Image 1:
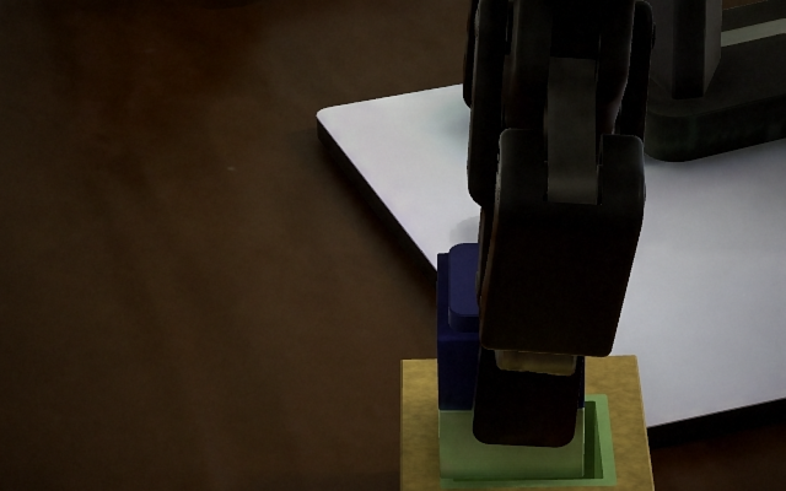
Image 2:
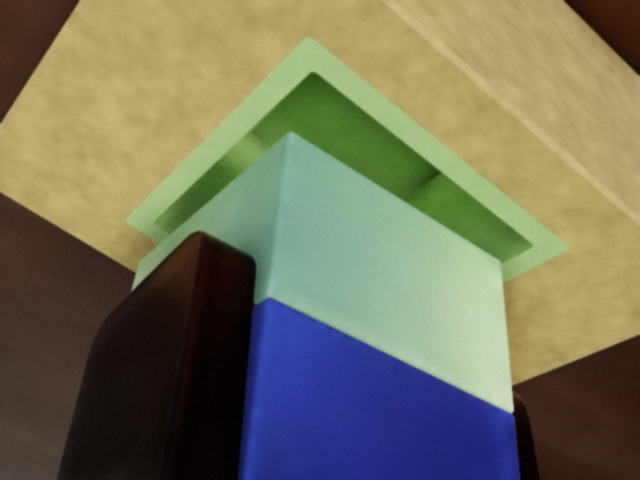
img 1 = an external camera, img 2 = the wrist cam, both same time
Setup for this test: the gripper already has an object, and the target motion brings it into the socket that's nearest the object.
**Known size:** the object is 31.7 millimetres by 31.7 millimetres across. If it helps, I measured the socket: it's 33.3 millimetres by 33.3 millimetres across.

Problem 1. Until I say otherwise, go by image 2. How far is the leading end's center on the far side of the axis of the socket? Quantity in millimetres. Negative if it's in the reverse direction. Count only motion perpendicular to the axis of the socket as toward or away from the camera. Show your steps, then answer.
Image 2: leading end at [314, 260], socket at [334, 233]
Image 1: leading end at [510, 432], socket at [525, 440]
Let g be the gap along the axis, d the offset away from image 2's camera, and s the offset to the right in image 2
s ≈ -1.6 mm
In image 2 it looks 3.7 mm out along the axis: 0.74 g + 0.67 d + 0.01 s = 3.7
In image 1 it looks 1.8 mm out along the axis: 0.85 g - 0.28 d - 0.45 s = 1.8
Solving: g = 2.3 mm, d = 3.0 mm
Answer: 3.0
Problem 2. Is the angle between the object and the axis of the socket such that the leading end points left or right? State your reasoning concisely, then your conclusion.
Leading end at [314, 260]
20 mm back along its center line: [300, 412]
If it were straight, that would be at [279, 402]
The difference has a component of 22.7 px right
At about 9.46 px/mm, that's 22.7 / 9.46 = 2.4 mm
Its rear end leans asin(2.4 / 20) = 7° that way, so its leading end points left
Answer: Left
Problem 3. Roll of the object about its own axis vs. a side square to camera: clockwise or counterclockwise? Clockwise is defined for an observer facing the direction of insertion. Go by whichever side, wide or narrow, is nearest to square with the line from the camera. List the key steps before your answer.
Across its leading end, its midline runs from [205, 202] to [408, 309]
Square to the camera, that would run from [185, 248] to [443, 272]
So it's rolled about 36° clockwise
Answer: Clockwise
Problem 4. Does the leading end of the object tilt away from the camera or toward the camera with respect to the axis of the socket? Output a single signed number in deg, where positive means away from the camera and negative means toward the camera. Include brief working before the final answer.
If it were straight, the object would be seen about 50° from end-on
It's seen about 55° from end-on
Its rear end leans 55 - 50 = 5° away from the camera, so its leading end points toward the camera
Answer: -5
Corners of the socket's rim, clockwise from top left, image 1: [450, 403], [595, 400], [603, 478], [452, 481]
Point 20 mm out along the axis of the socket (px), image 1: [525, 364]
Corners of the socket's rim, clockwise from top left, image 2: [152, 222], [312, 70], [535, 246], [348, 346]
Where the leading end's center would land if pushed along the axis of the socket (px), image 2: [318, 246]
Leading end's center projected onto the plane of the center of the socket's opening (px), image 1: [510, 441]
